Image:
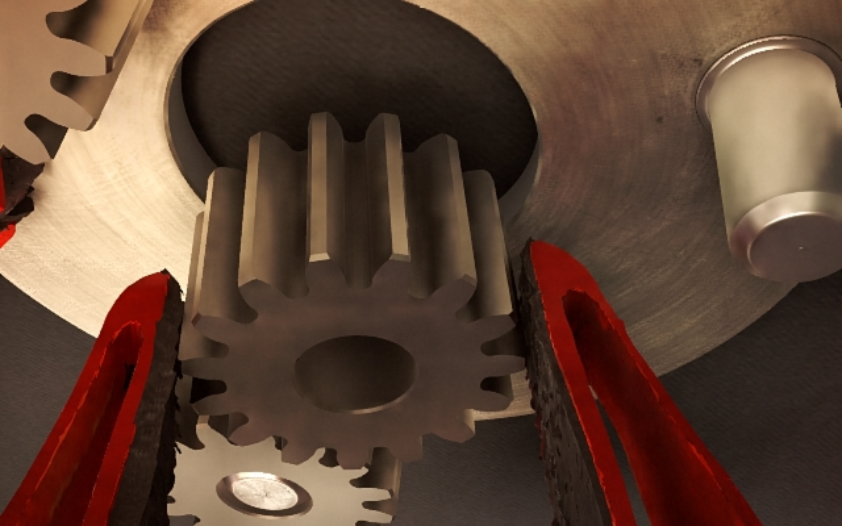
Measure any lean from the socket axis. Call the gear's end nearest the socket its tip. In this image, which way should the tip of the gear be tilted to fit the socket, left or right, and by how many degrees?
Right, 9 degrees

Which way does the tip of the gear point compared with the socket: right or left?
Left

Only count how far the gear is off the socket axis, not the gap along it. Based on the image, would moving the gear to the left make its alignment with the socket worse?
No

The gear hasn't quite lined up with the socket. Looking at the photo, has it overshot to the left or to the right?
It has overshot to the right.

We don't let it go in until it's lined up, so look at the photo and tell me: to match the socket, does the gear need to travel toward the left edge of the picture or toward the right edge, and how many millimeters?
Toward the left edge, 2.0 mm

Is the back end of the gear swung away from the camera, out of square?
No

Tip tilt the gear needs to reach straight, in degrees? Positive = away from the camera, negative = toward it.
-5°

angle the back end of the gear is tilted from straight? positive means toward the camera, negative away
+5°

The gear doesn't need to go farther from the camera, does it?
No, it doesn't.

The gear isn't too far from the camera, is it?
Yes, it is.
